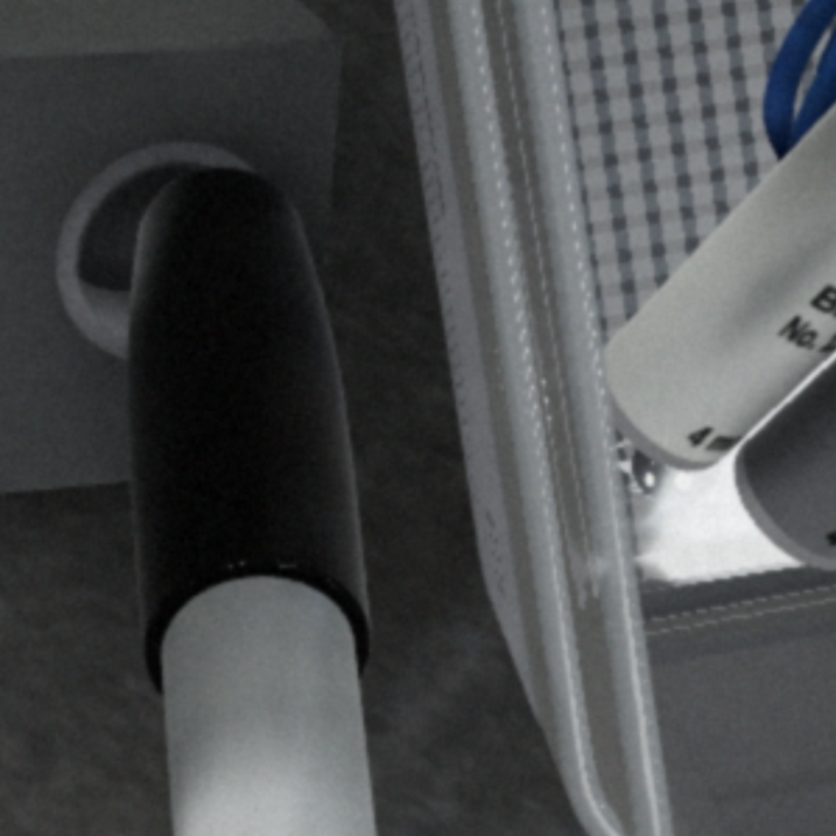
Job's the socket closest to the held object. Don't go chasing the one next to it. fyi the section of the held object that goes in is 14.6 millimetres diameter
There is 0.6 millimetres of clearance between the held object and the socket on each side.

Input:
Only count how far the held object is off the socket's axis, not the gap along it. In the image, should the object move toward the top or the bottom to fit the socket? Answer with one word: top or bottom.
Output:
bottom
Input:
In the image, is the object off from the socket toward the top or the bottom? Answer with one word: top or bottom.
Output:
top
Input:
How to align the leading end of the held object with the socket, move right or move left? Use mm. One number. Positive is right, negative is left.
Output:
-3.1
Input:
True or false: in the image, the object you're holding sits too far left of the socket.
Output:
False
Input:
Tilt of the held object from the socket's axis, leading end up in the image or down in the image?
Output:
Up
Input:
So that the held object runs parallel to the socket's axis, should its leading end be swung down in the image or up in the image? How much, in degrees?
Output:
7° down
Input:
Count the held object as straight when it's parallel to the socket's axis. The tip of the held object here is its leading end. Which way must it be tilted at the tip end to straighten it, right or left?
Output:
left
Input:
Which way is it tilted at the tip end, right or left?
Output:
right
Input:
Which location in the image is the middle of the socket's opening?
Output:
(171, 255)
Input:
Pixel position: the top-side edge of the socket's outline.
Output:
(168, 162)
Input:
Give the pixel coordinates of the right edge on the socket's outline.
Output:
(265, 243)
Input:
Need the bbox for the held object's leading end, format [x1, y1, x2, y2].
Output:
[138, 160, 301, 303]
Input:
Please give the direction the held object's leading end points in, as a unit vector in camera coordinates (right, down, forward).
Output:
[-0.08, -0.62, 0.78]
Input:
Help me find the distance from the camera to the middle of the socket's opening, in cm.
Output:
19.1 cm
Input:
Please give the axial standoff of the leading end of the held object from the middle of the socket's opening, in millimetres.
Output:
3.3
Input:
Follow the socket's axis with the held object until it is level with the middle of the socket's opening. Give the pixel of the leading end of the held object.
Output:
(207, 218)
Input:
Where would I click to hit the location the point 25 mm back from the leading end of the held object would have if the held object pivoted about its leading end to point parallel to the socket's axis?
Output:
(323, 362)
